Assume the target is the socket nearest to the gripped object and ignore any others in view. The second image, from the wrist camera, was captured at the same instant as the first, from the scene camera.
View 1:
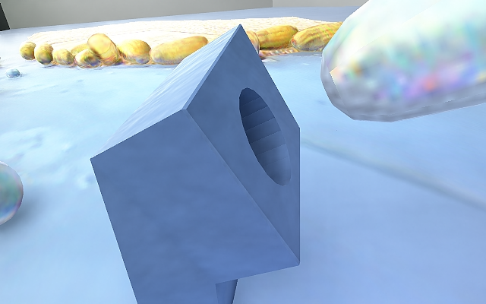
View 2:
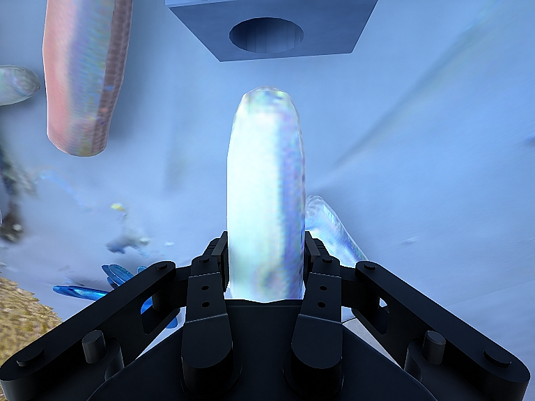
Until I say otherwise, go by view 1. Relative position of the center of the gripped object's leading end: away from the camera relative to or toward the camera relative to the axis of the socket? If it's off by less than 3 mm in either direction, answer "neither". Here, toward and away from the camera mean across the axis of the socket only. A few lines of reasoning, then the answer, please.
View 1: leading end at (327, 90), socket at (267, 135)
View 2: leading end at (267, 88), socket at (266, 38)
Let g be the gap along the axis, d the offset away from view 1's camera, and s the offset downward in view 1
s ≈ -6.2 mm
In view 1 it looks 24.0 mm out along the axis: 0.95 g + 0.32 d + 0.01 s = 24.0
In view 2 it looks 0.0 mm across the axis (right is positive): 0.96 d - 0.28 s = 0.0
Solving: g = 25.9 mm, d = -1.8 mm
So: neither
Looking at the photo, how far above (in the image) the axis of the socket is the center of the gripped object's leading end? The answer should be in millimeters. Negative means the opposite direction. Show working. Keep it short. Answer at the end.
Leading end at (327, 90), socket at (267, 135)
Gap along the axis ≈ 26.0 mm
Pushed straight in, it lands at (259, 121)
Its miss has a component of 16.7 px up in the image
Scale that way ≈ 2.7 px/mm
Offset = 16.7 / 2.7 = 6.2 mm
So: 6.2
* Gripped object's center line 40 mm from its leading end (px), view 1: (464, 26)
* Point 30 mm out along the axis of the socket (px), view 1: (346, 102)
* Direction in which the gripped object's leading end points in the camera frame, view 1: [-0.83, 0.36, 0.42]
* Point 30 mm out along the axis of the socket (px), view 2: (267, 99)
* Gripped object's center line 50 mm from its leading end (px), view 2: (267, 183)
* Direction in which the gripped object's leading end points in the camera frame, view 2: [0.00, -0.98, -0.21]
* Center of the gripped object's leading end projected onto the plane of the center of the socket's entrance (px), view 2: (266, 32)
